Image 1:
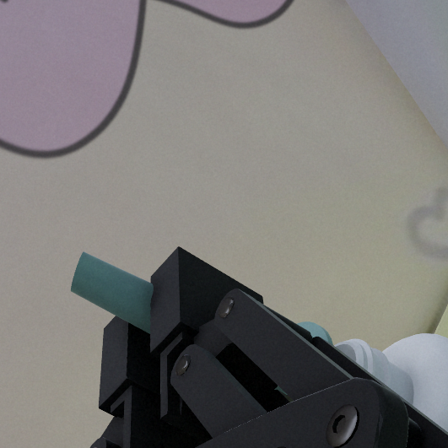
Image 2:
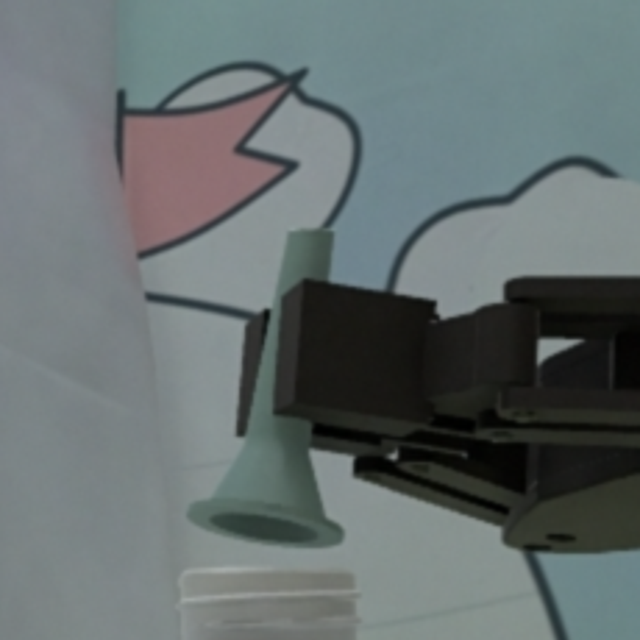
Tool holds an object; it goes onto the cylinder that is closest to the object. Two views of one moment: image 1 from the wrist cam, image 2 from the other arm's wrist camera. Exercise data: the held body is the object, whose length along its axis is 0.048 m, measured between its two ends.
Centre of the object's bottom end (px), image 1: (293, 379)
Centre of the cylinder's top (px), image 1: (319, 395)
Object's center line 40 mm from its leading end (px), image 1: (110, 288)
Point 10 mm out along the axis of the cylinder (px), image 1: (275, 368)
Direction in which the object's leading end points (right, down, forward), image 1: [0.78, 0.45, 0.43]
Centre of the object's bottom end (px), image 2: (263, 528)
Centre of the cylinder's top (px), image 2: (265, 569)
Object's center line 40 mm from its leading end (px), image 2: (305, 269)
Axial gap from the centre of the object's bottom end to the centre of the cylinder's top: 5.9 mm
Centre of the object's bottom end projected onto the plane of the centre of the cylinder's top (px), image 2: (265, 569)
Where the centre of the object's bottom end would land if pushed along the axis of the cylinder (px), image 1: (319, 395)
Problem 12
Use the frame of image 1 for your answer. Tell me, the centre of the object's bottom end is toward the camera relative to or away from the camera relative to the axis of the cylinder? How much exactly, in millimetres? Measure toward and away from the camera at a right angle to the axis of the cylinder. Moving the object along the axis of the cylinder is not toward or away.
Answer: Away, 0.2 mm
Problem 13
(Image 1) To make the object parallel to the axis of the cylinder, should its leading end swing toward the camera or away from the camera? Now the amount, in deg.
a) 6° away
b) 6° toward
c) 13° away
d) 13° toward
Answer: d
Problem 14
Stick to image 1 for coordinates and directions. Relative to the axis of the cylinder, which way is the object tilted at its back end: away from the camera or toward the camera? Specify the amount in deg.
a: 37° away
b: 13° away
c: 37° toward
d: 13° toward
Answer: d
